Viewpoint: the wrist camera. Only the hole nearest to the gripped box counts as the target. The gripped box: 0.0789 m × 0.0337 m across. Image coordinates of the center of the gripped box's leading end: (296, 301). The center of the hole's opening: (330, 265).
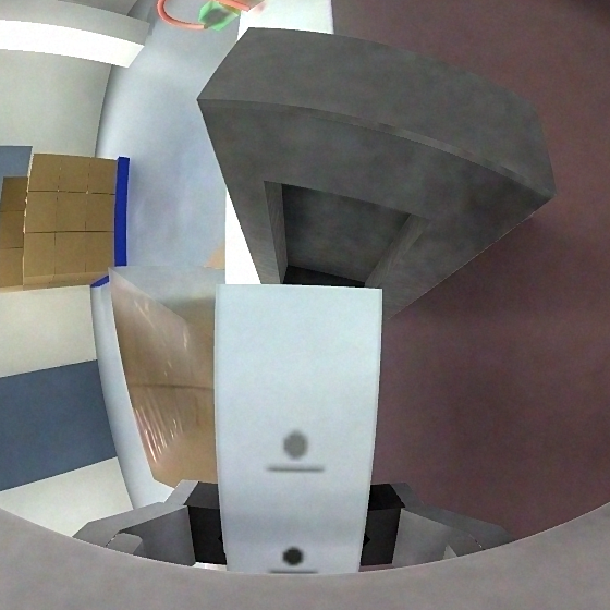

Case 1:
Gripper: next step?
Swing the gripped box's tail end 11.5 degrees left and 9.7 degrees to the near side, pivoting on its leading end. Turn it 2.1 degrees counterclockwise, as seen from its tail end. Shift the gripped box 7.8 mm right and 2.7 mm to the near side. Then guide it straight in.

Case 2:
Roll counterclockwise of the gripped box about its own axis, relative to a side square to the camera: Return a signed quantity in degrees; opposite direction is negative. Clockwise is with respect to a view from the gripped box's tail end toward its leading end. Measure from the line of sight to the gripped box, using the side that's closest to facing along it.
-0.6
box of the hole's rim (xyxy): [263, 180, 432, 307]
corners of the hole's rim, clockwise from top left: (263, 180), (432, 220), (360, 307), (281, 289)
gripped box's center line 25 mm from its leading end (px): (294, 378)
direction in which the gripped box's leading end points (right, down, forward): [0.03, -1.00, -0.04]
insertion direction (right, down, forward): [0.22, -0.97, 0.13]
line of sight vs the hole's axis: 68.4 degrees
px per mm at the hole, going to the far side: 1.1
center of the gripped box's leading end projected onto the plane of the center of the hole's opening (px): (306, 263)
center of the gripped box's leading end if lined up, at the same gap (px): (321, 304)
